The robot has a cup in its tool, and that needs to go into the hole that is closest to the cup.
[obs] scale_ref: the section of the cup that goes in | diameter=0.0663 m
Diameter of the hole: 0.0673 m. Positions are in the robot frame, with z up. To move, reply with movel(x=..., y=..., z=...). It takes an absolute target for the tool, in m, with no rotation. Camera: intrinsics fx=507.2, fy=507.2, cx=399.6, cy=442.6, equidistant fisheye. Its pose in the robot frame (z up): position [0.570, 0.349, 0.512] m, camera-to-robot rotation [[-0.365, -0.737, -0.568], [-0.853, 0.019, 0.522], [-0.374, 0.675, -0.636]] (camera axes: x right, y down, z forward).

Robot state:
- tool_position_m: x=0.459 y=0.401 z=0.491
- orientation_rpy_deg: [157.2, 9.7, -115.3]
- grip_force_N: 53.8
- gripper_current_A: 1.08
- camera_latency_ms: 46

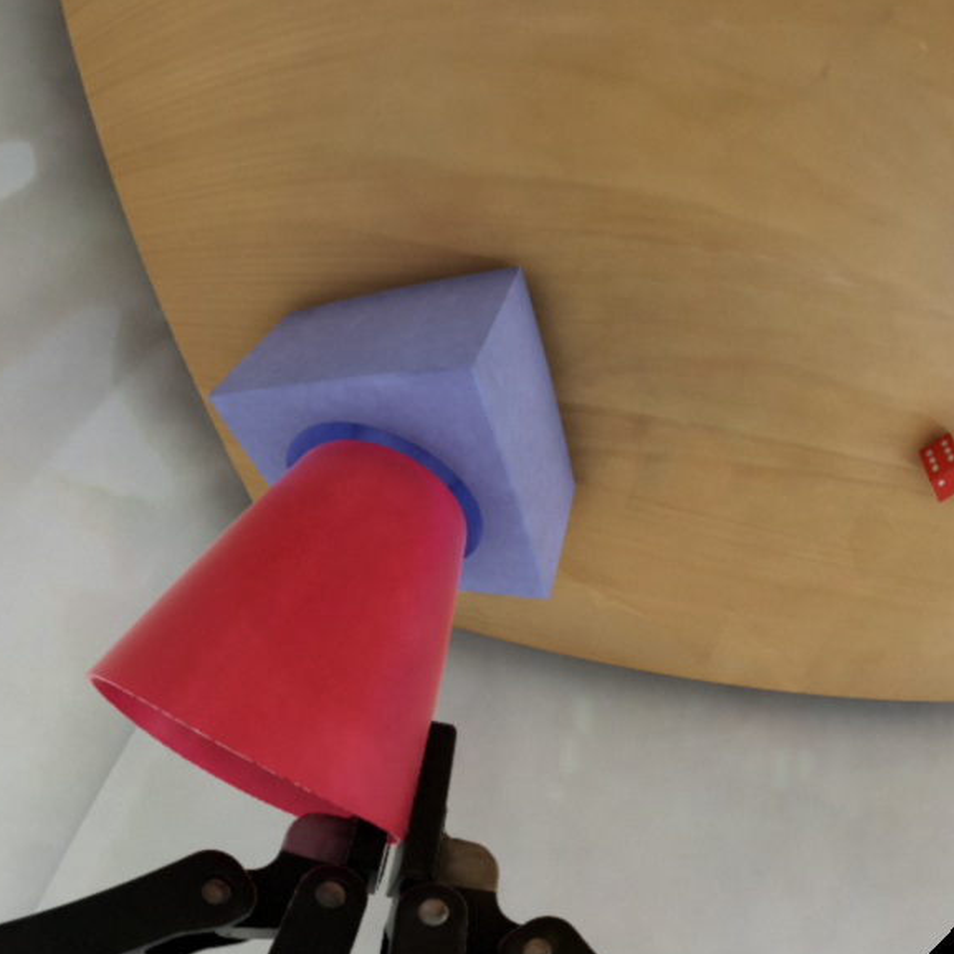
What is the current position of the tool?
x=0.459 y=0.401 z=0.491
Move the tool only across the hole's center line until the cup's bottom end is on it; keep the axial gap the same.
movel(x=0.457, y=0.404, z=0.491)
